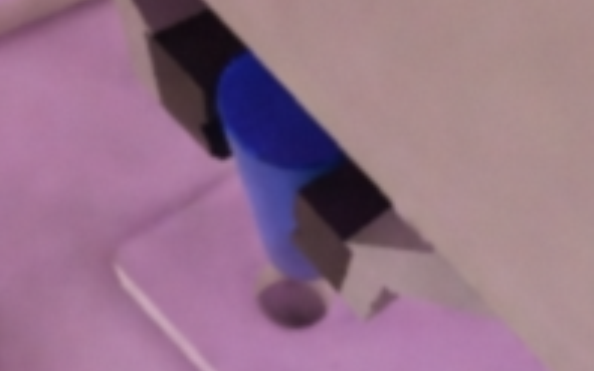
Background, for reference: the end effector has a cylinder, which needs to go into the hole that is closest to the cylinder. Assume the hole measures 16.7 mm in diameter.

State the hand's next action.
Tilt the cylinder's top 6 degrees to the right and 9 degrees further from the camera, pivoting on its lower end. Then push it straight in.
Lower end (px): [307, 239]
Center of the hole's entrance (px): [295, 291]
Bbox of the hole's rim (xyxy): [255, 256, 333, 328]
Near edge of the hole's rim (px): [287, 327]
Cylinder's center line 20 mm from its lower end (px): [302, 198]
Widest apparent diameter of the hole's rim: 79 px
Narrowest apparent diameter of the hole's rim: 71 px
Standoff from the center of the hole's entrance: 2.60 cm
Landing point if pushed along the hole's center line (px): [296, 290]
